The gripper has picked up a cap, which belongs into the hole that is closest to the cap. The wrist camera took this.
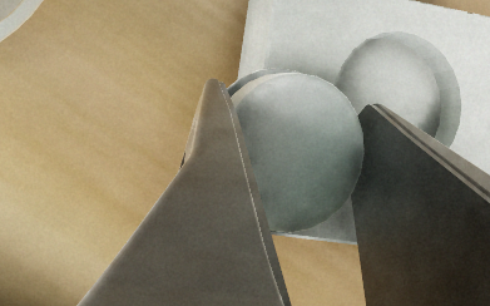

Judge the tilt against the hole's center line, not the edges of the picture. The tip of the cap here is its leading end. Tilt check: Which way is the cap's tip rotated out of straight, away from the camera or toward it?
The tip is rotated 3° toward the camera.

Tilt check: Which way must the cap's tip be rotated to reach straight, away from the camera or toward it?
The tip must be rotated 3° away from the camera.

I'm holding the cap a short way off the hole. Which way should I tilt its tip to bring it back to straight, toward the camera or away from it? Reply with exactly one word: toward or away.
away

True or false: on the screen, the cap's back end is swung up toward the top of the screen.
False

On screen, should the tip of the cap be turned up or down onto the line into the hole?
down

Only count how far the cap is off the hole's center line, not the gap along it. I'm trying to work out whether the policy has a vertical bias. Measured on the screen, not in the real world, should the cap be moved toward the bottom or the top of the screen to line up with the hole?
Top

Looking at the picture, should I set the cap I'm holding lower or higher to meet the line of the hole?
higher

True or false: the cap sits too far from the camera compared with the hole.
False
